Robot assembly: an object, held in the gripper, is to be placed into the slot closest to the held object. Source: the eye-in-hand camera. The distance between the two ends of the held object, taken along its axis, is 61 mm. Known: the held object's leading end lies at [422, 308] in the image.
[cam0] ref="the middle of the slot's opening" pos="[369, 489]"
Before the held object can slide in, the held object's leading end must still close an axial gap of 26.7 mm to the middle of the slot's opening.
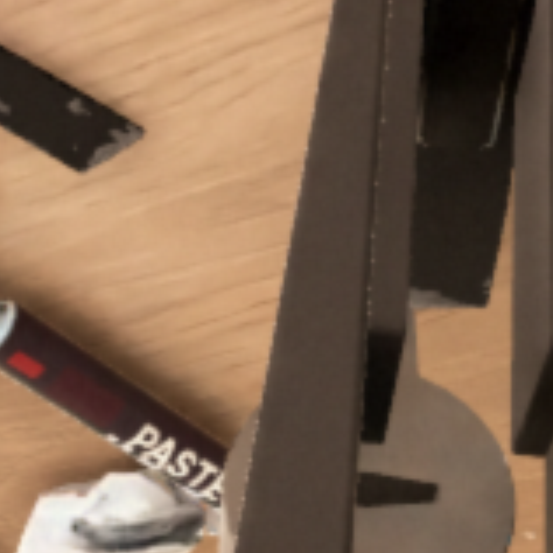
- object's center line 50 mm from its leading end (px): [473, 29]
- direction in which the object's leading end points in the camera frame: [-0.06, 0.63, 0.78]
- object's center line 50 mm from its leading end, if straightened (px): [480, 12]
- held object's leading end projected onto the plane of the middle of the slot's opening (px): [399, 424]

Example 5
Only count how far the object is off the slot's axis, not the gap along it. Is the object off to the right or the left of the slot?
It's off to the right.

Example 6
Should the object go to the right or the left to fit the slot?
It should go to the left.

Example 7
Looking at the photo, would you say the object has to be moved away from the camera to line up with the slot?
No

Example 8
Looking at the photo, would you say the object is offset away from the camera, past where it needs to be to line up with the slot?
Yes

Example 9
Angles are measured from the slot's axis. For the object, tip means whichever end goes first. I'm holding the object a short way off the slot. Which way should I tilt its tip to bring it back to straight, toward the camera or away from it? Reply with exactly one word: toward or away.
toward

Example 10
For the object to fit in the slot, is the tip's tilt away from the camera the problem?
Yes
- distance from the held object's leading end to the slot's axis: 0.0104 m
